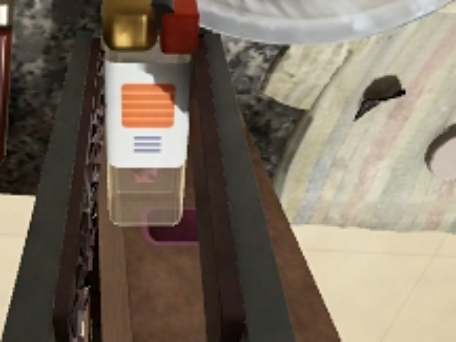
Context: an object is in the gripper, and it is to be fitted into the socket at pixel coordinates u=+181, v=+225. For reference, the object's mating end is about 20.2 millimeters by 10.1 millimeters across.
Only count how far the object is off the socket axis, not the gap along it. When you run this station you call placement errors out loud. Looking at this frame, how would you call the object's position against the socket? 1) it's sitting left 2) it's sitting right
1
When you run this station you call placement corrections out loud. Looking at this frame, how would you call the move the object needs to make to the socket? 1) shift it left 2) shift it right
2
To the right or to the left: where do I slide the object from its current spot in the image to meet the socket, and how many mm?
To the right, 11 mm
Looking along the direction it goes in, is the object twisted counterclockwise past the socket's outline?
No.
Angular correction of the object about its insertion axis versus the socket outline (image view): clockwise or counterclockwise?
counterclockwise
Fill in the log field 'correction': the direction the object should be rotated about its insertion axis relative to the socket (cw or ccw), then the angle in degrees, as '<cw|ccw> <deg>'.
ccw 6
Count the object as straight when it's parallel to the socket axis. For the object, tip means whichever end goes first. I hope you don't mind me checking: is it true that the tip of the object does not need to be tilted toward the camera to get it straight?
No
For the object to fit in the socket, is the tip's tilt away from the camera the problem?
Yes
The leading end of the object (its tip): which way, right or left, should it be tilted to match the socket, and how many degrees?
Left, 6°
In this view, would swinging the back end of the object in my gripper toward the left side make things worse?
Yes
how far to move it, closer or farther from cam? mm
farther, 13 mm
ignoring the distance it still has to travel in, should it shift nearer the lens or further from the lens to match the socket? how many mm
further from the lens, 13 mm
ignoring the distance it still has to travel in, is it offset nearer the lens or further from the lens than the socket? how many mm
nearer the lens, 13 mm
